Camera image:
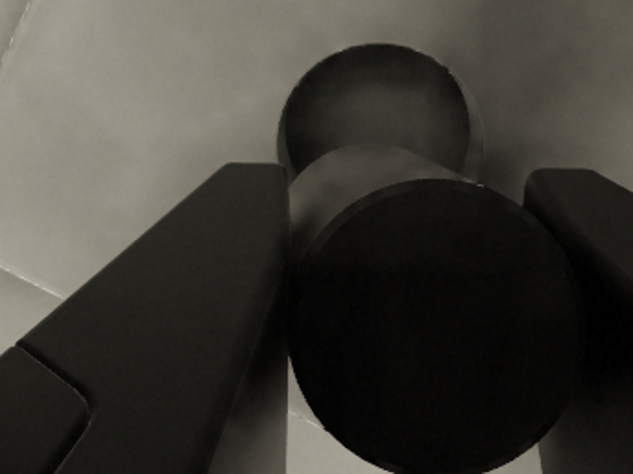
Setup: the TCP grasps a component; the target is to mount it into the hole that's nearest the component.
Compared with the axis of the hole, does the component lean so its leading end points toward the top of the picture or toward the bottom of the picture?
down

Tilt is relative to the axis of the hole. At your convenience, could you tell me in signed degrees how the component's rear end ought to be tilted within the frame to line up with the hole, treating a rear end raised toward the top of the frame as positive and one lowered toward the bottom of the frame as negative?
-4°

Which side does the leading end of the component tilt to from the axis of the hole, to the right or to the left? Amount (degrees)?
left, 3°

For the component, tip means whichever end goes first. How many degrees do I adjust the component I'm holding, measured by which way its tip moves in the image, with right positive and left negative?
3°

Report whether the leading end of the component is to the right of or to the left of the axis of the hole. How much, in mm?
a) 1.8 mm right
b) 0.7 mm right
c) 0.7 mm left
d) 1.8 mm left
c

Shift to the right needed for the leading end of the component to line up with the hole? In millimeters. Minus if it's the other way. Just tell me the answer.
0.7

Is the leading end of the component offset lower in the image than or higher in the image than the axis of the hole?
lower

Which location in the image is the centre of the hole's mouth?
(379, 144)

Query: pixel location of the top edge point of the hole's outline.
(379, 42)

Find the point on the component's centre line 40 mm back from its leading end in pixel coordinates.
(420, 306)

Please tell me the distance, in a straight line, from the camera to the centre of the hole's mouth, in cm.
14.1 cm

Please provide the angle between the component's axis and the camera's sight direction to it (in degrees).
7°

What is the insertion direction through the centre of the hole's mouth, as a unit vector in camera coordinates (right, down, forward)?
[0.10, 0.00, 1.00]

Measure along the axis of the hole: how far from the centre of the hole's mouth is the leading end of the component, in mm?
Unclear when looking along the axis: about 0 to 9 mm. A side view would help.

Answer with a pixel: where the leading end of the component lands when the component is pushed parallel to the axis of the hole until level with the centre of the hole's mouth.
(370, 237)

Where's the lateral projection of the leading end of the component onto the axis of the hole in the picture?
(379, 146)

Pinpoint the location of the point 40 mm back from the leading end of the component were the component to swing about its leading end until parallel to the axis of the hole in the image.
(380, 349)
